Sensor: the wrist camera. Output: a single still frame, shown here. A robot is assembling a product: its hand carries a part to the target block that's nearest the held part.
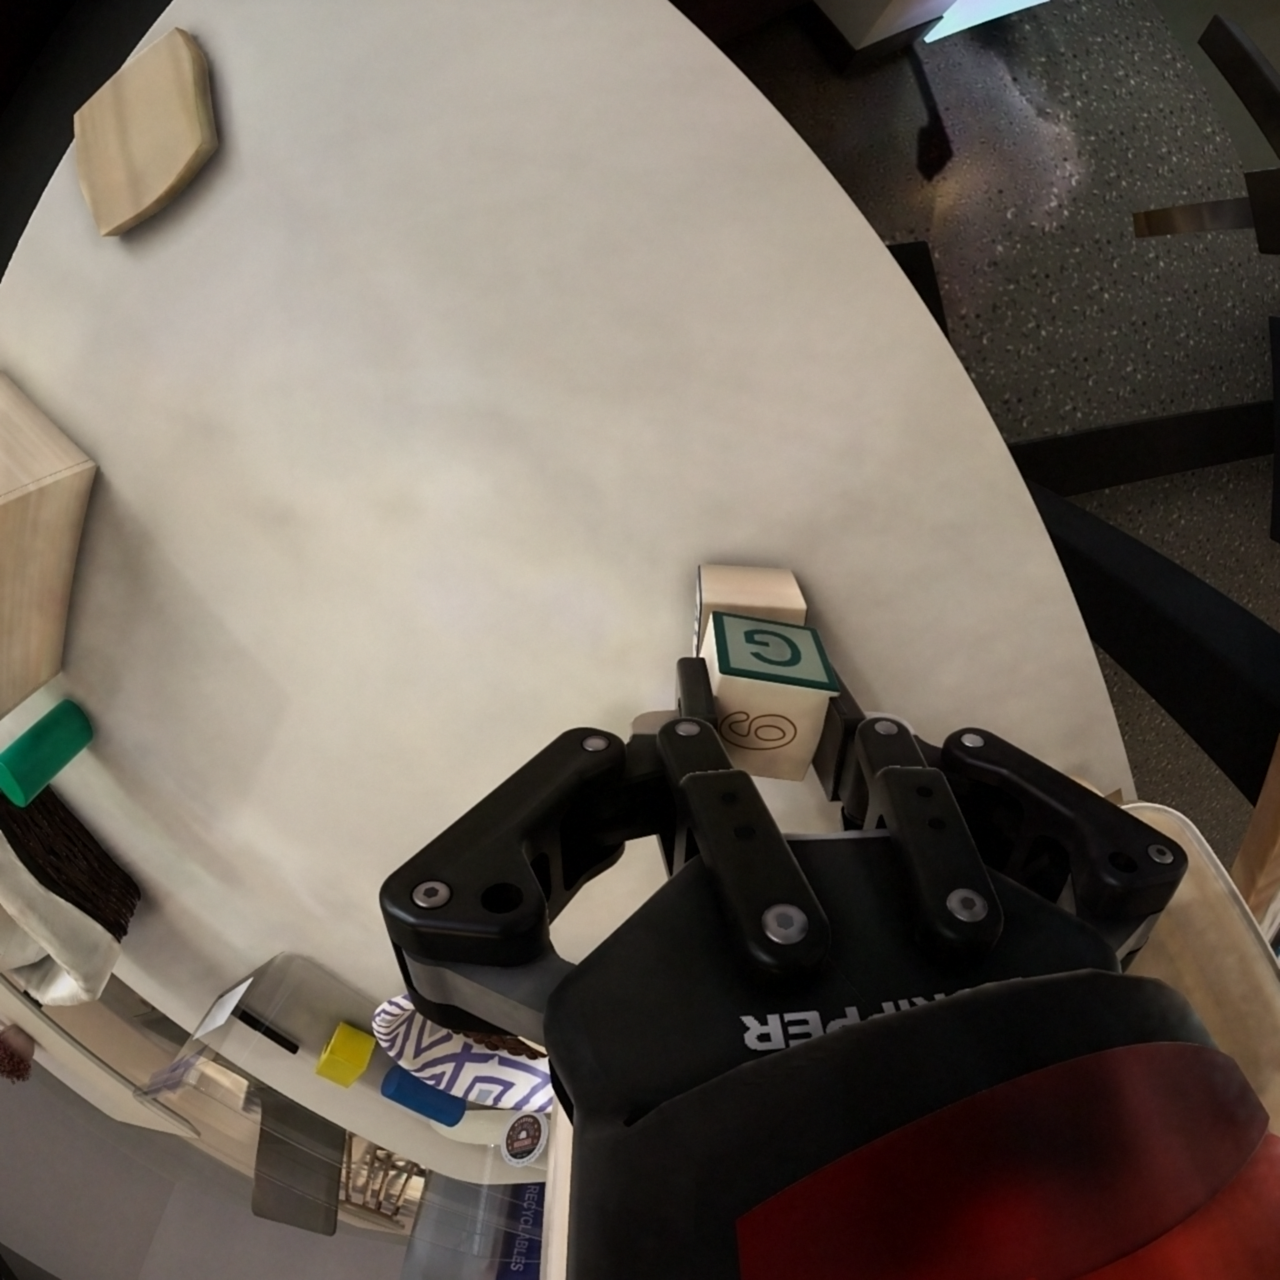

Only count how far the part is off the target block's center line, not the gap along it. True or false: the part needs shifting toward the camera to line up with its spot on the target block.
True

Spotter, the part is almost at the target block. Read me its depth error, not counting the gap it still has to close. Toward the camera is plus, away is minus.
-2 mm

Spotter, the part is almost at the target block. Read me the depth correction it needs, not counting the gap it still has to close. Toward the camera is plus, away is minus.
+2 mm

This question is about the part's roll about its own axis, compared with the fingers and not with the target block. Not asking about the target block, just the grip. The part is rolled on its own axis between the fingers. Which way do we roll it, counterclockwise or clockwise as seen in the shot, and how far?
Counterclockwise, 8.1°

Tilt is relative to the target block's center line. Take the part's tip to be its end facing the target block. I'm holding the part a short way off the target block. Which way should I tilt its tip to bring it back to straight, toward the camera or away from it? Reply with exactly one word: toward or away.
away

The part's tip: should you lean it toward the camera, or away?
away

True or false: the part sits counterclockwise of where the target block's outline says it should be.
False.
